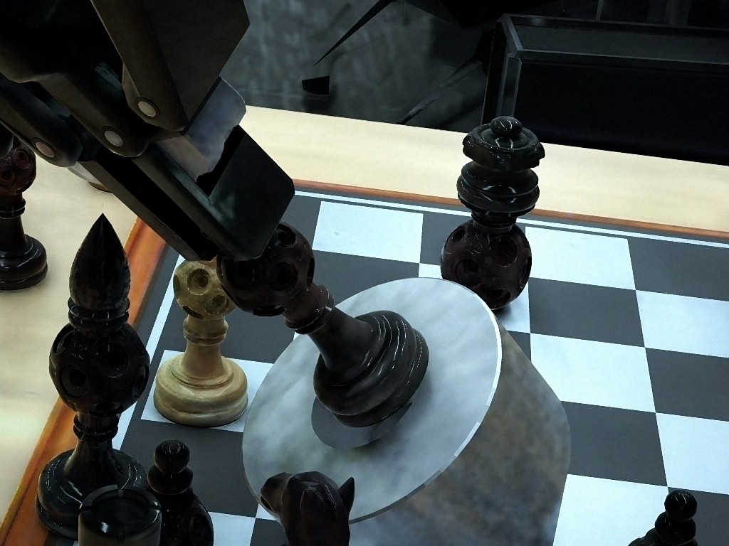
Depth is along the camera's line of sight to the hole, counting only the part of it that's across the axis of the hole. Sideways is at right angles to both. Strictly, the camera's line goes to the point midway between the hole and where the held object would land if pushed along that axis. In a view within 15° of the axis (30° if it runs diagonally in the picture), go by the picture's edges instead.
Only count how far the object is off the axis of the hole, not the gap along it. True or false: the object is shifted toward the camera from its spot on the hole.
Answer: True
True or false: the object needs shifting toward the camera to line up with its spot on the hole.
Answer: False
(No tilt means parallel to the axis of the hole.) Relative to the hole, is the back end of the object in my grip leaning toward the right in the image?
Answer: No
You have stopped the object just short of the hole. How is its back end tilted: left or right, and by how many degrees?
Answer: Left, 3°
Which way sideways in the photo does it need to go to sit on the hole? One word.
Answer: left
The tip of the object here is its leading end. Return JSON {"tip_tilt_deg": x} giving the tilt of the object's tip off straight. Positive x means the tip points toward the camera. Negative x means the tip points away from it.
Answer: {"tip_tilt_deg": 5}
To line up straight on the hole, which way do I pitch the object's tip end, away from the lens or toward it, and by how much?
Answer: Away from the lens, 5°
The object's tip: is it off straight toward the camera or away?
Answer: Toward, by 5°.
